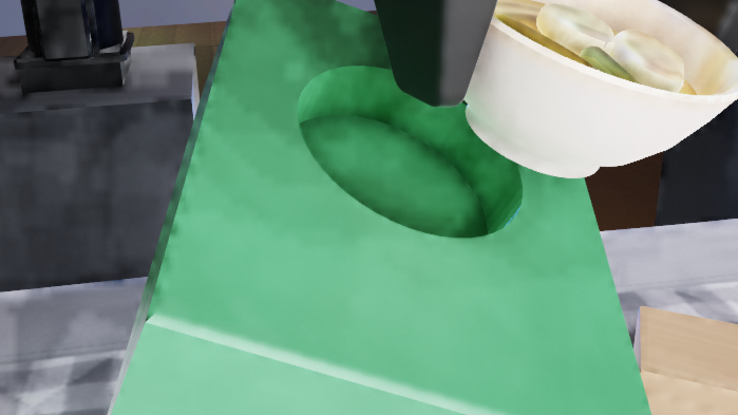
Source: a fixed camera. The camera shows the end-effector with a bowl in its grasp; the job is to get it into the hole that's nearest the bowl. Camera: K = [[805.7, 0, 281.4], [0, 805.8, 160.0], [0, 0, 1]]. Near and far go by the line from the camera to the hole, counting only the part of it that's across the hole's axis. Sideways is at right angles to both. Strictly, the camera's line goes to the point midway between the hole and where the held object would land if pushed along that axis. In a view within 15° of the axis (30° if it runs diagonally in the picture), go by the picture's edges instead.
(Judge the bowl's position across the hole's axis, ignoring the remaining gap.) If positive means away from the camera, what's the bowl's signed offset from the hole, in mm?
-2.4 mm
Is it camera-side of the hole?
Yes.
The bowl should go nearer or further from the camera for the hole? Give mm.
Further, 2.4 mm.
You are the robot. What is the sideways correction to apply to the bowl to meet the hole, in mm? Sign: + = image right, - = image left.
-14.9 mm
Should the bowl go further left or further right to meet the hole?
left
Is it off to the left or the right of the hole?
right
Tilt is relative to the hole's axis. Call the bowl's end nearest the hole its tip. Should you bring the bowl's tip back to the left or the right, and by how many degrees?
The left, 7°
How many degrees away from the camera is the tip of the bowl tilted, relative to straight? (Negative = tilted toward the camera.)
-5°
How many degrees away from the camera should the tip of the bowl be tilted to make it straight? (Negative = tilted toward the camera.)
5°
